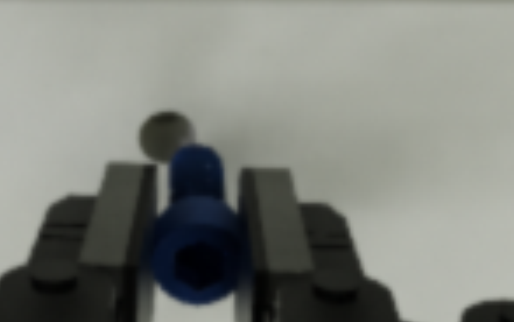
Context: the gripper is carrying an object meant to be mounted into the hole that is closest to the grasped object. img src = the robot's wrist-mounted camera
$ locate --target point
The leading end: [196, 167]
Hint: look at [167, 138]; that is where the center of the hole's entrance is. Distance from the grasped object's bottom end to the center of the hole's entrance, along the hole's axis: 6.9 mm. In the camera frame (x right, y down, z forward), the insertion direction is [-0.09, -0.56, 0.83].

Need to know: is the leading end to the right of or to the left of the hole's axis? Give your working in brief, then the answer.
Leading end at [196, 167], hole at [167, 138]
Gap along the axis ≈ 6.9 mm
Pushed straight in, it lands at [193, 145]
Its miss has a component of 24.2 px to the right
Scale that way ≈ 6.35 px/mm
Offset = 24.2 / 6.35 = 3.8 mm
So: right

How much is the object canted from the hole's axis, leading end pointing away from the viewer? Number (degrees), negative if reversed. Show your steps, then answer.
Leading end at [196, 167]
20 mm back along its center line: [198, 232]
If it were straight, that would be at [206, 237]
The difference has a component of 5.8 px toward the viewer
At about 6.08 px/mm, that's 5.8 / 6.08 = 1.0 mm
Its rear end leans asin(1.0 / 20) = 3° that way, so its leading end points away from the viewer
So: 3

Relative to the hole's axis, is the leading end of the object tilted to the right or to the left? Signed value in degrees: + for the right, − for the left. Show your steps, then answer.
Leading end at [196, 167]
20 mm back along its center line: [198, 232]
If it were straight, that would be at [206, 237]
The difference has a component of 7.4 px to the left
At about 7.23 px/mm, that's 7.4 / 7.23 = 1.0 mm
Its rear end leans asin(1.0 / 20) = 3° that way, so its leading end points to the right
So: 3

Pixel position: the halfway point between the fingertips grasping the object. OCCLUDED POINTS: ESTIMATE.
[196, 250]

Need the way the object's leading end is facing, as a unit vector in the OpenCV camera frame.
[-0.03, -0.52, 0.85]

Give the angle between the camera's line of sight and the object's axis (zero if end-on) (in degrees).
27 deg
